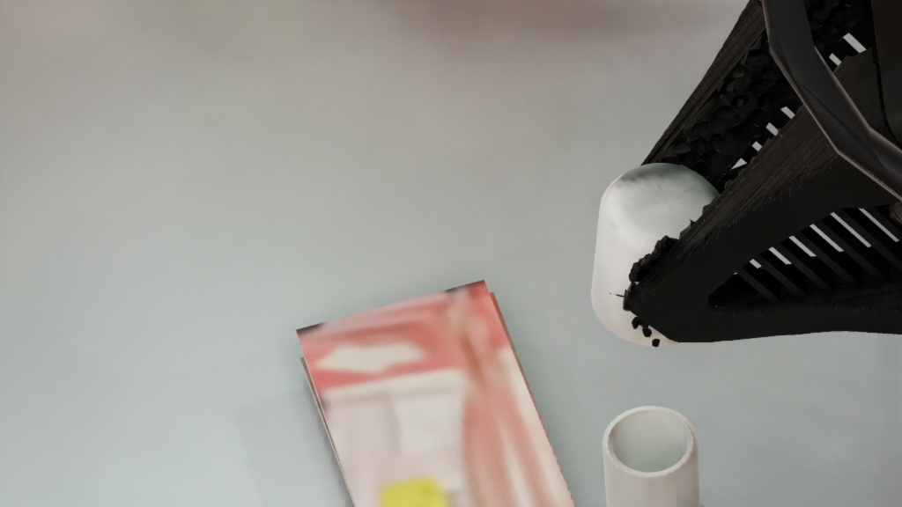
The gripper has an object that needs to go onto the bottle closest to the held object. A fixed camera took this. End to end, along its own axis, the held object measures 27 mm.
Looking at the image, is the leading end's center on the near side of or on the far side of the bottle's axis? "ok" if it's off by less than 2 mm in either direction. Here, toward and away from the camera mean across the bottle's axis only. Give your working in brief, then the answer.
Leading end at (653, 298), bottle at (650, 442)
Gap along the axis ≈ 39.1 mm
Pushed straight on, it lands at (659, 429)
Its miss has a component of 13.2 px to the far side
Scale that way ≈ 3.94 px/mm
Offset = 13.2 / 3.94 = 3.4 mm
Answer: far side

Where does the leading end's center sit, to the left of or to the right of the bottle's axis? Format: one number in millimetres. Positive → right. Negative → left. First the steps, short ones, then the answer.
Leading end at (653, 298), bottle at (650, 442)
Gap along the axis ≈ 39.1 mm
Pushed straight on, it lands at (659, 429)
Its miss has a component of 10.3 px right
Scale that way ≈ 5.07 px/mm
Offset = 10.3 / 5.07 = 2.0 mm
Answer: 2.0

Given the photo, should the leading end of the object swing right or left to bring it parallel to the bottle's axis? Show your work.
Leading end at (653, 298)
20 mm back along its center line: (661, 228)
If it were straight, that would be at (649, 227)
The difference has a component of 11.9 px right
At about 5.41 px/mm, that's 11.9 / 5.41 = 2.2 mm
Its top leans asin(2.2 / 20) = 6° that way, so its leading end points left
Answer: right
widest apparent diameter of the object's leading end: 124 px
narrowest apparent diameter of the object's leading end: 93 px
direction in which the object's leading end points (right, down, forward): [-0.03, 0.66, 0.75]
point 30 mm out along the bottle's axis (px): (644, 344)
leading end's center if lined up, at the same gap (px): (643, 312)
